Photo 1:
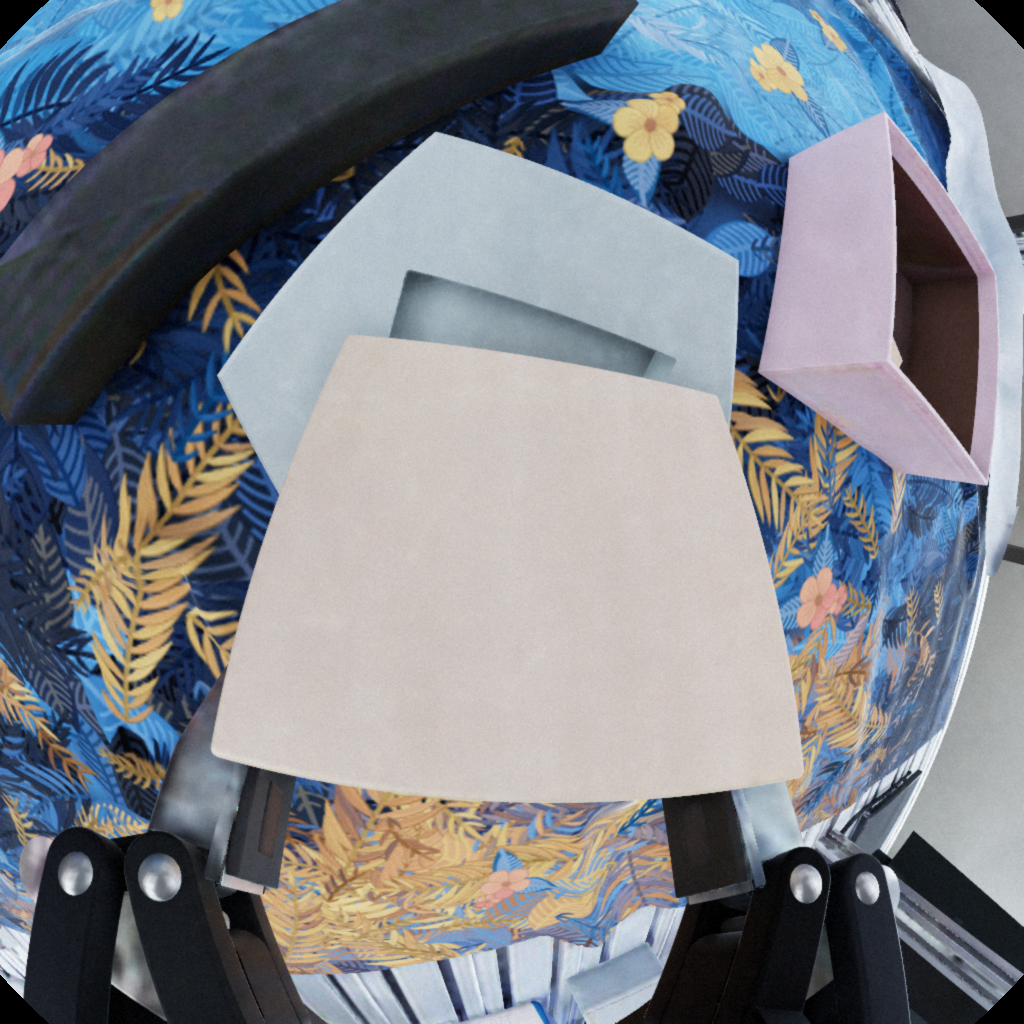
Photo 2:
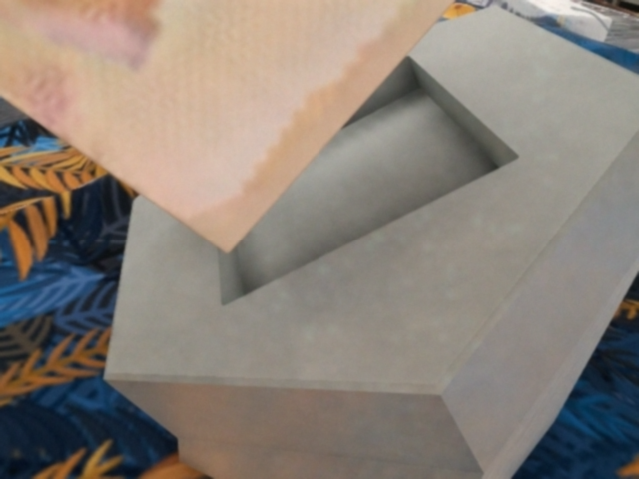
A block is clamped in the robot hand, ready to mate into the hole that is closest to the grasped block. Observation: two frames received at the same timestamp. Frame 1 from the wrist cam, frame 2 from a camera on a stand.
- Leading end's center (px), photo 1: [510, 478]
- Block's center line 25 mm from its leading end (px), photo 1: [504, 596]
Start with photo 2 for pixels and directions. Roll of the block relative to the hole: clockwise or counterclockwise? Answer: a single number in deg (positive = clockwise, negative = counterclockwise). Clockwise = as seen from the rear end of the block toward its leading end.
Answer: -11
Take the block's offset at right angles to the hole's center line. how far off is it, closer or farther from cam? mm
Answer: farther, 1.1 mm
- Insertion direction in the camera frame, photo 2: [0.42, 0.68, 0.60]
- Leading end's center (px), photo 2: [300, 92]
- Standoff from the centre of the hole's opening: 17.2 mm
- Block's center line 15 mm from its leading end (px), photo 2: [247, 40]
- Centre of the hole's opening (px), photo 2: [330, 159]
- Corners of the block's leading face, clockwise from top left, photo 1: [347, 332], [718, 393], [604, 565], [371, 537]
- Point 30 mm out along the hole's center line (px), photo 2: [268, 41]
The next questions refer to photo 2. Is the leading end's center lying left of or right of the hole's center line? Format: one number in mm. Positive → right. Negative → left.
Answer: +0.8
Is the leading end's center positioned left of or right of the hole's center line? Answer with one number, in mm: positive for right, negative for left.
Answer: +0.8
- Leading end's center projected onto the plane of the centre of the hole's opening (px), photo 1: [500, 433]
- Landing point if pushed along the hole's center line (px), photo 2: [332, 155]
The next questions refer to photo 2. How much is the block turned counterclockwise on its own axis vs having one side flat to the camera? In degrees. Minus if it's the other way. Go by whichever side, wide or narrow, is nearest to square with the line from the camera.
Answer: +4
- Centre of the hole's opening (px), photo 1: [504, 437]
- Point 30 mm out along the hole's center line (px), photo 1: [523, 525]
